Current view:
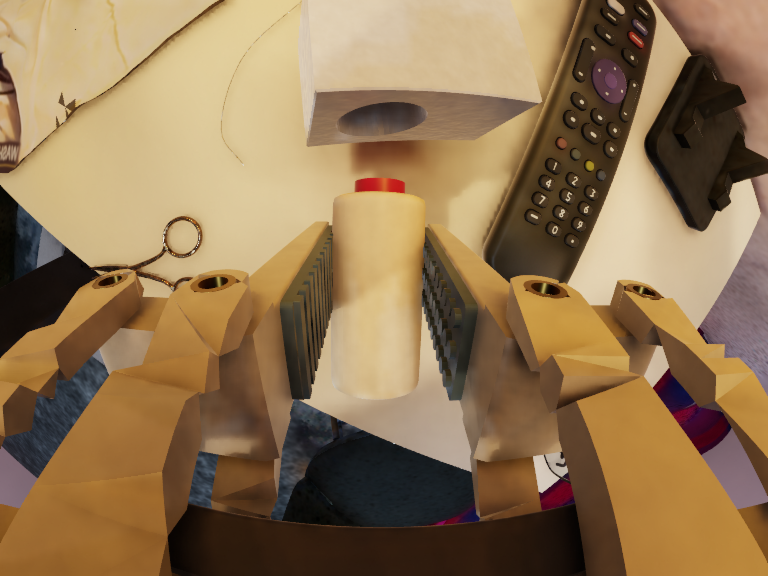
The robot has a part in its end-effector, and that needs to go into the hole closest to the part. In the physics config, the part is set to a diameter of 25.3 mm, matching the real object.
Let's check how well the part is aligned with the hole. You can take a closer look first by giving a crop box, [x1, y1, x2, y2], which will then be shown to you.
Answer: [180, 0, 620, 440]
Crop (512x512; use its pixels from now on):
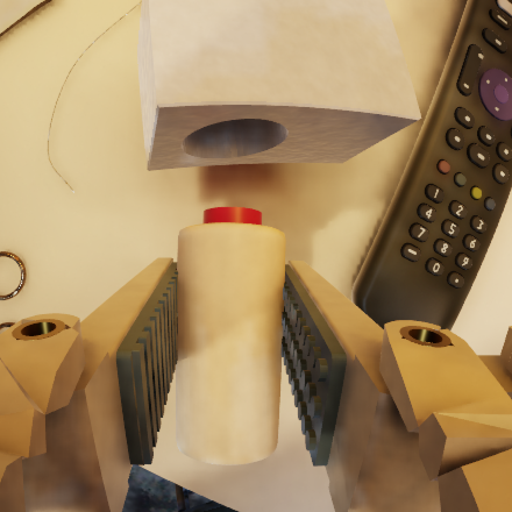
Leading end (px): (232, 213)
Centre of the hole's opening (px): (234, 140)
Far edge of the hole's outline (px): (236, 157)
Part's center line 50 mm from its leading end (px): (227, 419)
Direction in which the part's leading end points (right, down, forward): [0.03, -0.99, -0.10]
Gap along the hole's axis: 19 mm
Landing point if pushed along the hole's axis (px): (222, 140)
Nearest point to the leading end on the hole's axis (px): (245, 212)
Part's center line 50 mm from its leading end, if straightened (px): (259, 416)
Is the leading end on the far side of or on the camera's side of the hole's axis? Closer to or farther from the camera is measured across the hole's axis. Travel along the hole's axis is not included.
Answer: Camera's side
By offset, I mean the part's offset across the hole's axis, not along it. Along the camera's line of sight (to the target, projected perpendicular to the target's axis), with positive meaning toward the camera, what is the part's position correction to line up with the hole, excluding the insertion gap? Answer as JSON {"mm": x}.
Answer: {"mm": -2}
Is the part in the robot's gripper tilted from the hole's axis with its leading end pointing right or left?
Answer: Right
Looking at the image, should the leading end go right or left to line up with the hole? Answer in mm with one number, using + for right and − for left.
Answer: 3
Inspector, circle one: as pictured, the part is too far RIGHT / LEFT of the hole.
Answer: Left
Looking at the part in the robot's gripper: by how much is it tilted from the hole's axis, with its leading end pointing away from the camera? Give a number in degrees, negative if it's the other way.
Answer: 1
